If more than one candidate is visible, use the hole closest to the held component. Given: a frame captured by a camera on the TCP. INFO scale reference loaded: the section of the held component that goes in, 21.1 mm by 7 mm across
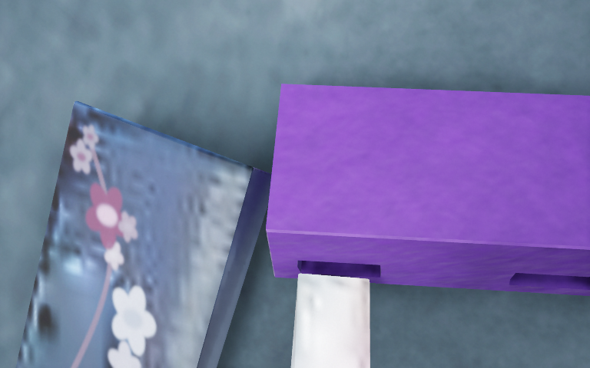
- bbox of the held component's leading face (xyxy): [298, 272, 369, 285]
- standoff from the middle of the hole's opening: 3.5 mm
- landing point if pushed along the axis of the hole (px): [334, 268]
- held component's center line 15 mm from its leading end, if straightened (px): [330, 333]
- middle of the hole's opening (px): [339, 269]
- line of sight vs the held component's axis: 69°

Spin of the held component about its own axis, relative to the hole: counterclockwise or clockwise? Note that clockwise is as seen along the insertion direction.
clockwise

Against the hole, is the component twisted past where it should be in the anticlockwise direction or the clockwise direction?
clockwise

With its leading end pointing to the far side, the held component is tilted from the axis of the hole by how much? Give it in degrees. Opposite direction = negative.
1
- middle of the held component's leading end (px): [333, 280]
